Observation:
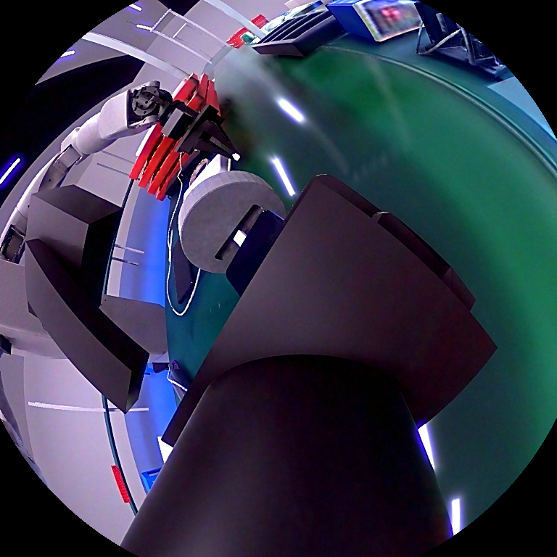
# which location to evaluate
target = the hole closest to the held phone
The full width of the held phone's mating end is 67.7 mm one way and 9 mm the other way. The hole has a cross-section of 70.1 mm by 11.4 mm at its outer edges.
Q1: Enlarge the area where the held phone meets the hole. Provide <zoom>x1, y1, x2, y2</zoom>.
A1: <zoom>170, 170, 290, 290</zoom>
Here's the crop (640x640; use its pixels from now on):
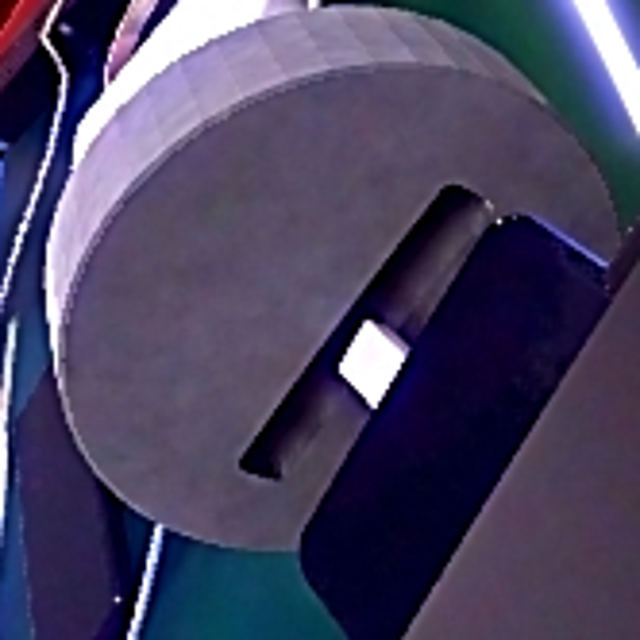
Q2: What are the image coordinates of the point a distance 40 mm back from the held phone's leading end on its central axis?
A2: [475, 461]
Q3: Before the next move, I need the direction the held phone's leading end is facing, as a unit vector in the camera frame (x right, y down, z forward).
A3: [-0.58, -0.59, 0.57]
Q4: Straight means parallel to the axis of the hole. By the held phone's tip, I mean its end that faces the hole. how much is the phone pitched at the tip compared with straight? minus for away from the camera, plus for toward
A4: -3°
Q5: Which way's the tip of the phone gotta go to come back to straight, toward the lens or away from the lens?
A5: Toward
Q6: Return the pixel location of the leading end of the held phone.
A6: [362, 347]
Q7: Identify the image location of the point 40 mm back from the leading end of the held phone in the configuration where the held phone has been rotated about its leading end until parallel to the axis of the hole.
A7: [436, 495]
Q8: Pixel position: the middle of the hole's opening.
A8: [357, 340]
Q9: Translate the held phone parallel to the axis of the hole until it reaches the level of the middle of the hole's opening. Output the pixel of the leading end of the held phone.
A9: [358, 339]
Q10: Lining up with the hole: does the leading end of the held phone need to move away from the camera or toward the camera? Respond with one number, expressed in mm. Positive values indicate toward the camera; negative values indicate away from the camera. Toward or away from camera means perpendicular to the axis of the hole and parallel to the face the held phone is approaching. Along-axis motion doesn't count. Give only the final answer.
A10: 0
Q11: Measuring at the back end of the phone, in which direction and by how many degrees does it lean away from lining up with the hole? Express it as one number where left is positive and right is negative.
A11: -11°
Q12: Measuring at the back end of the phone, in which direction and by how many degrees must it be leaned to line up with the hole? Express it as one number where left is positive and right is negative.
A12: +11°
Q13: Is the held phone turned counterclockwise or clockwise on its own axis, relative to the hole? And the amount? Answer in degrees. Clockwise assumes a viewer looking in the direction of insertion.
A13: 0 deg
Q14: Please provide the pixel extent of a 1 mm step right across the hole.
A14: 5.5
